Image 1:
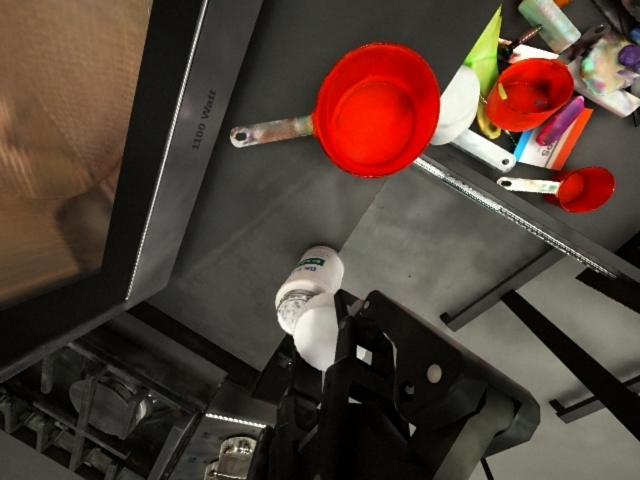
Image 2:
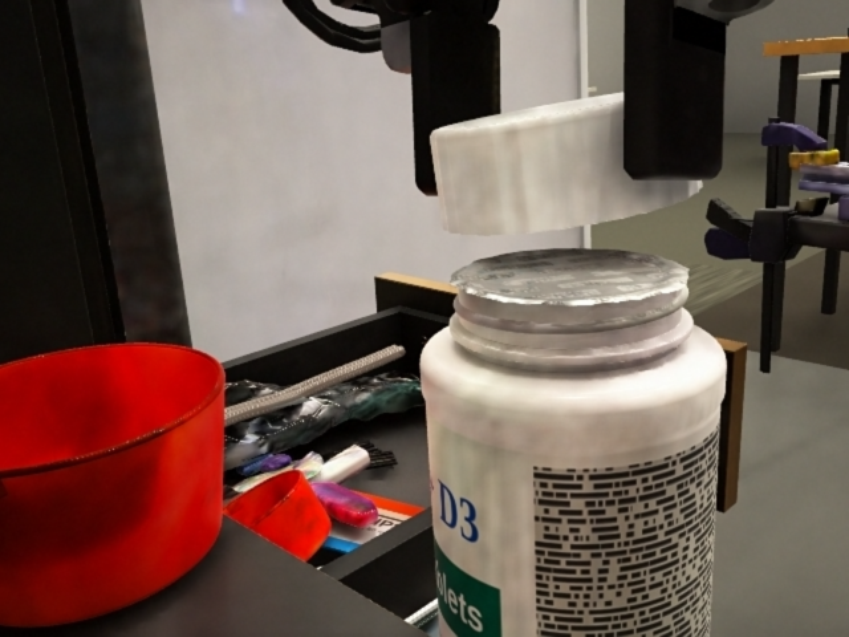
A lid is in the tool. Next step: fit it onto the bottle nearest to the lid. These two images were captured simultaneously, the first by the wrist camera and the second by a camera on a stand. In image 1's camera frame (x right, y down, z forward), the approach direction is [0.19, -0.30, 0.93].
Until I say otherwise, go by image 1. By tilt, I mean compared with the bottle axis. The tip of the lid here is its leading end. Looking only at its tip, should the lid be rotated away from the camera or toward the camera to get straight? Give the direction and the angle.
Toward the camera, 7°
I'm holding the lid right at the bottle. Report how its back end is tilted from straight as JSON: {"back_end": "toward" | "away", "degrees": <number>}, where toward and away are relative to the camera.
{"back_end": "toward", "degrees": 7}
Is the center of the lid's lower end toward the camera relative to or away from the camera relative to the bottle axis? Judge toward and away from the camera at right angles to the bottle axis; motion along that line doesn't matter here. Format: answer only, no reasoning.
Toward
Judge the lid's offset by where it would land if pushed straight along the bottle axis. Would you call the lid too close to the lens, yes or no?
Yes
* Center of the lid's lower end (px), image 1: (332, 324)
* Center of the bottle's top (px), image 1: (300, 318)
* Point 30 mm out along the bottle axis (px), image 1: (287, 345)
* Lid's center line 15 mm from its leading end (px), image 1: (329, 336)
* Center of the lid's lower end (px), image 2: (568, 205)
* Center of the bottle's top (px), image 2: (568, 269)
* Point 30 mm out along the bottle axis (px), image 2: (566, 90)
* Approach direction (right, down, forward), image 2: [0.06, 0.95, 0.29]
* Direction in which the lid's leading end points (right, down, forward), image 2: [0.18, 0.95, 0.25]
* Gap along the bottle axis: 6.4 mm
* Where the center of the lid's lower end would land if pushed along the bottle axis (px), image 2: (568, 237)
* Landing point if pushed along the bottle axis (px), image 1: (334, 319)
